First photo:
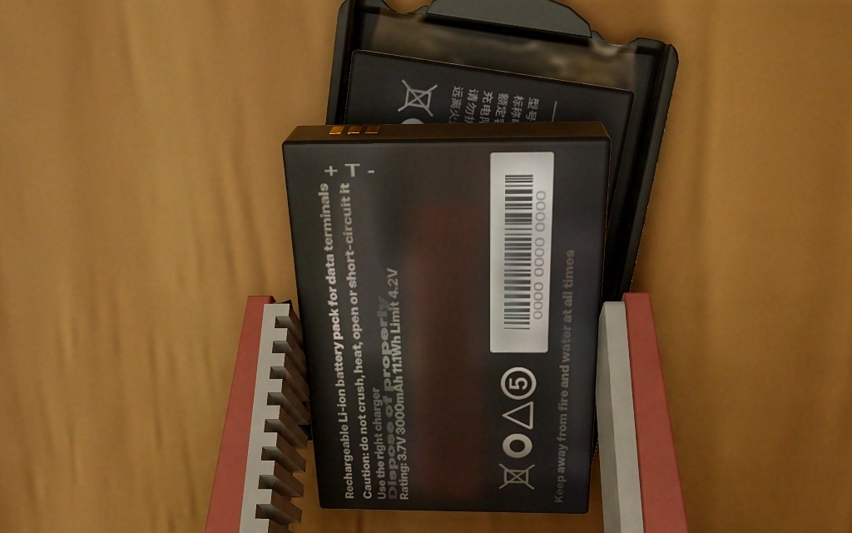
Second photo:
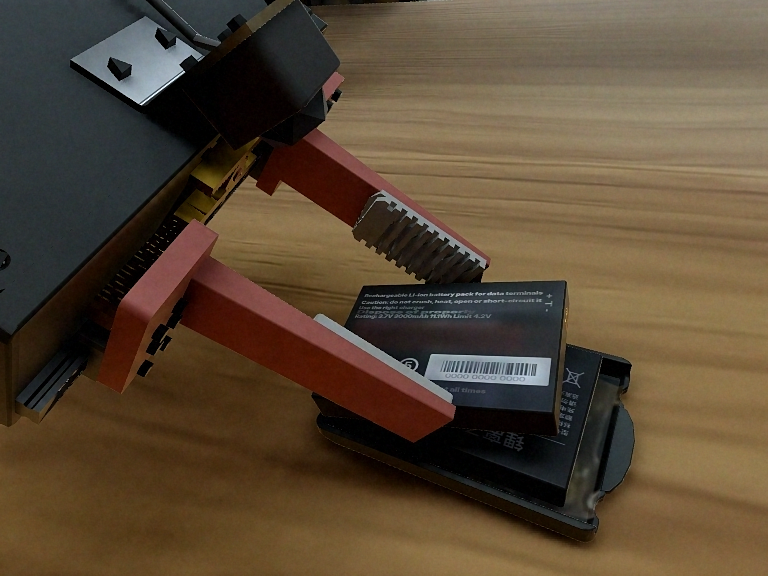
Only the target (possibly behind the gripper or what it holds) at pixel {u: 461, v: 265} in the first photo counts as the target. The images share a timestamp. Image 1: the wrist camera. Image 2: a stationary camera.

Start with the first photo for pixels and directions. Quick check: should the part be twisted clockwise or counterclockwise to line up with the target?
clockwise
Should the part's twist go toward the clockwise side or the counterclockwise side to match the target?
clockwise
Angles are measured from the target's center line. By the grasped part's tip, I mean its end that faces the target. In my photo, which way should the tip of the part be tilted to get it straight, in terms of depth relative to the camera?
Away from the camera
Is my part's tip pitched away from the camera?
No.
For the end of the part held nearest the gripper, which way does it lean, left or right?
right
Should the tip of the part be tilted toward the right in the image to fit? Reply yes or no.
yes
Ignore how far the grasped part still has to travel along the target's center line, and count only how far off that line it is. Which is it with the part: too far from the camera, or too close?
Too far from the camera, 7.8 mm.
